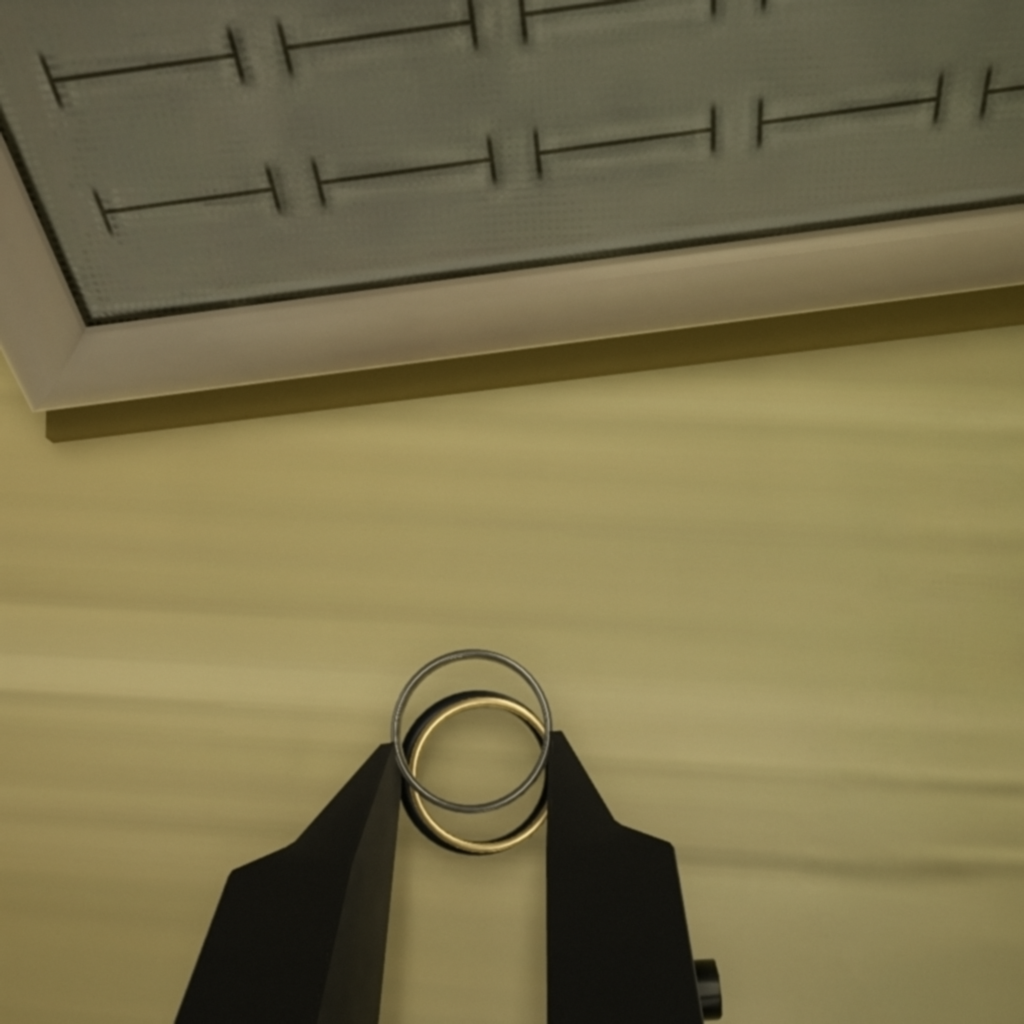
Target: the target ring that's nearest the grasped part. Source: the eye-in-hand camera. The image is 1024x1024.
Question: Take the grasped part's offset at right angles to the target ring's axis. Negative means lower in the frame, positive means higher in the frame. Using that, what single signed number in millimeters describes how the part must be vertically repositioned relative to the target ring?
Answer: -4.4 mm

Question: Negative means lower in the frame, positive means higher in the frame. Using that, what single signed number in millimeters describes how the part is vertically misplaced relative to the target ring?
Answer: +4.4 mm
